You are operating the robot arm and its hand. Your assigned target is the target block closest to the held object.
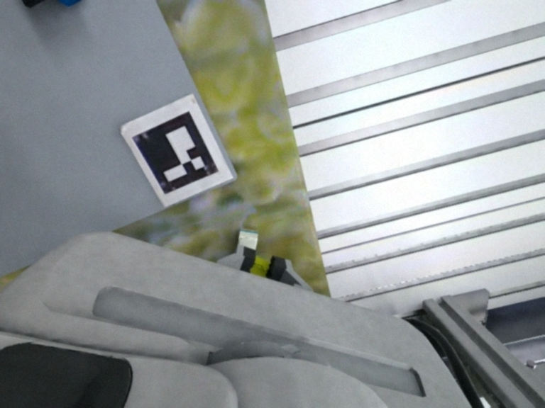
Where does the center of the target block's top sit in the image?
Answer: (245, 250)
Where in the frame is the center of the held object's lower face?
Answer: (256, 265)
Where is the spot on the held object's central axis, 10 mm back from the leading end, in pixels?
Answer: (256, 273)
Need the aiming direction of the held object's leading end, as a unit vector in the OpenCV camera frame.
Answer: [-0.04, -0.32, 0.95]
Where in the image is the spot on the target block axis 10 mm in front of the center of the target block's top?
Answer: (245, 256)
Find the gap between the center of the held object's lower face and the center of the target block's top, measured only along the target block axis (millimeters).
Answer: 16 mm
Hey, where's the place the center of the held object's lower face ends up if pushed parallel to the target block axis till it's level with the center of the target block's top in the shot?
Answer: (256, 255)
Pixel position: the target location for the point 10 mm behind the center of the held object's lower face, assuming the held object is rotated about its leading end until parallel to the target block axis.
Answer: (255, 273)
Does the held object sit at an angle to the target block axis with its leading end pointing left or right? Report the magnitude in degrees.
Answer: 0°
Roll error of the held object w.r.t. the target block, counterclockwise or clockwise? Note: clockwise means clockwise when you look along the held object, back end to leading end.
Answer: clockwise
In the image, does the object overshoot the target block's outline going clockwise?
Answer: Yes.
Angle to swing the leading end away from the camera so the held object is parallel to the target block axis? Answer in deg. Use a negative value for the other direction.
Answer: 0
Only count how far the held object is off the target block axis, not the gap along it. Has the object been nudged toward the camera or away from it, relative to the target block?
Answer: Away from it
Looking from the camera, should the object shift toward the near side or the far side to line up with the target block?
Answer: Near side
